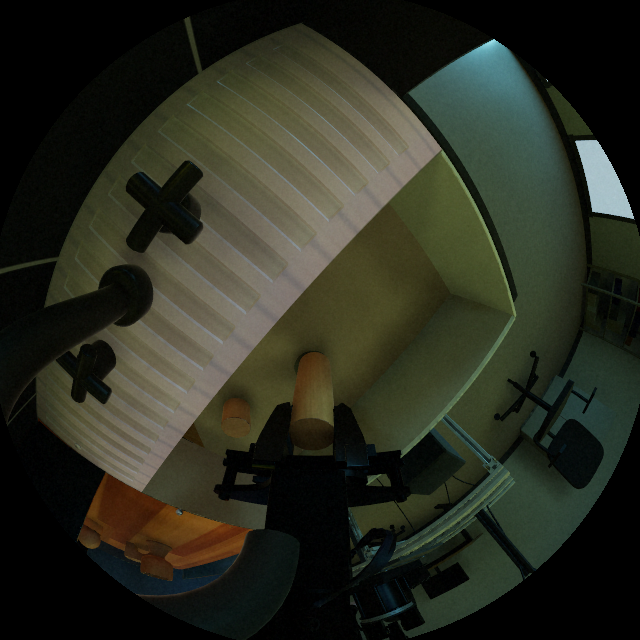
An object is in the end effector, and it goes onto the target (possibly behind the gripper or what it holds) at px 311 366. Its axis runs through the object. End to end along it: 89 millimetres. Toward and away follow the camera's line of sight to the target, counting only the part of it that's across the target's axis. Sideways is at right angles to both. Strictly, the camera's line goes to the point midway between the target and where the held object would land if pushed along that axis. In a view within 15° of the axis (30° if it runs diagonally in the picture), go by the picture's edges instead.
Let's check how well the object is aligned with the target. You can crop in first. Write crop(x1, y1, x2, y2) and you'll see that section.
crop(270, 320, 400, 450)
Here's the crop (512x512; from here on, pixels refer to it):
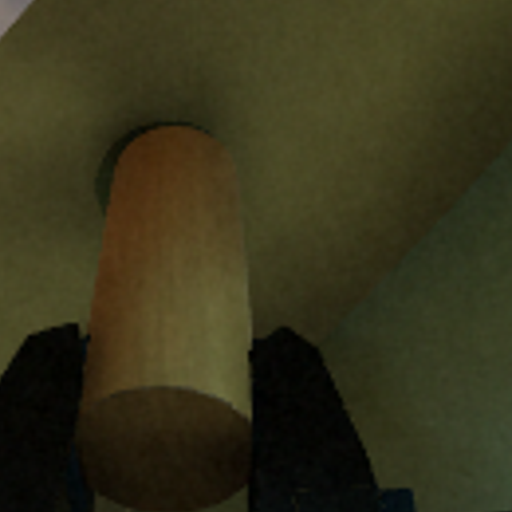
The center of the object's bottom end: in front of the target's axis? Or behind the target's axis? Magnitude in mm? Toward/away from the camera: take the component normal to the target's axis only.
in front, 6 mm
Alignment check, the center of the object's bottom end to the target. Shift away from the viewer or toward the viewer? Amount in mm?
away, 6 mm
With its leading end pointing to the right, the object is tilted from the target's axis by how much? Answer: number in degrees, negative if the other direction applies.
13
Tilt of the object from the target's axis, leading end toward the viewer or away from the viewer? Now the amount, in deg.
away, 7°
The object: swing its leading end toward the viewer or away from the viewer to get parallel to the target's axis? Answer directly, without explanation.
toward
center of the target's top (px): x=163, y=182
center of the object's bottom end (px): x=175, y=181
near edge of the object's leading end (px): x=152, y=128
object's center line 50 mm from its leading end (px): x=170, y=307
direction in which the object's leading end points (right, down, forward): [0.00, -0.29, 0.96]
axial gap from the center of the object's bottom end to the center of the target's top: 11 mm
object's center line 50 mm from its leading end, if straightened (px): x=240, y=307
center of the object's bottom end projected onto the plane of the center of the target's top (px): x=165, y=159
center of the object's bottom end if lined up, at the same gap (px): x=173, y=204
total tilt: 15°
